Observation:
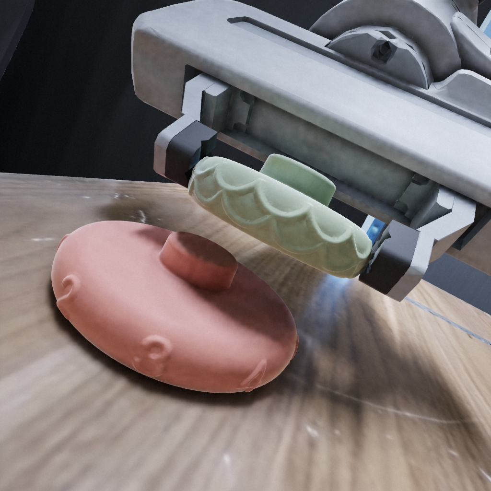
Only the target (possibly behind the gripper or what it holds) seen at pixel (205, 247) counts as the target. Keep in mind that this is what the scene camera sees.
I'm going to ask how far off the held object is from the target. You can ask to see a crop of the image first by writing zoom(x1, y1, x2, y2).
zoom(130, 150, 380, 400)
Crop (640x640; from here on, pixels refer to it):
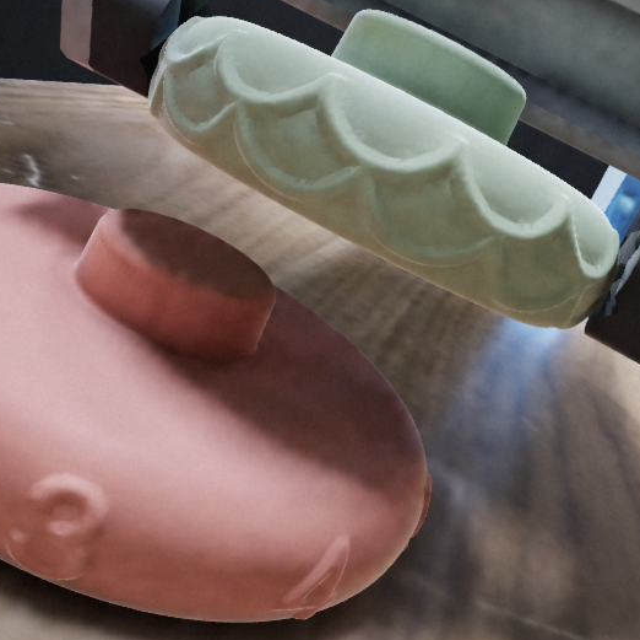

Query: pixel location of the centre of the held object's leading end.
[351, 227]

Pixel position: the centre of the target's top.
[193, 250]

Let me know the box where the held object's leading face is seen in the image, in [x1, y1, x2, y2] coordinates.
[150, 125, 555, 339]

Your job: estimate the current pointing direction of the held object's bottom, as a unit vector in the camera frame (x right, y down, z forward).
[-0.46, 0.88, 0.10]

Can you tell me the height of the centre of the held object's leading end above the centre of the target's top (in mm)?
11

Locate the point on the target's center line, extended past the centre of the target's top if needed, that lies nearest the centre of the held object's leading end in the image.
[228, 176]

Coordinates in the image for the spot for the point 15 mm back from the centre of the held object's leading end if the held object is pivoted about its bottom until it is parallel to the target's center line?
[402, 129]

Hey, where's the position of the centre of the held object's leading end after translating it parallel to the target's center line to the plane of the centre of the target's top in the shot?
[316, 296]

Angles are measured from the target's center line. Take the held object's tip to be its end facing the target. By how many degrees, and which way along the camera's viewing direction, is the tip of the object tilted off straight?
8° toward the camera

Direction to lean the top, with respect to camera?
Toward the camera.

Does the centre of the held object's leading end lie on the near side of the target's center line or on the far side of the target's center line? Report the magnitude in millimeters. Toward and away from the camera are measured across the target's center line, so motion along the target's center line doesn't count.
6 mm to the far side

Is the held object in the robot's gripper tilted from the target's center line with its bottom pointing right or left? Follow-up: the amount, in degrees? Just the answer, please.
1 deg left
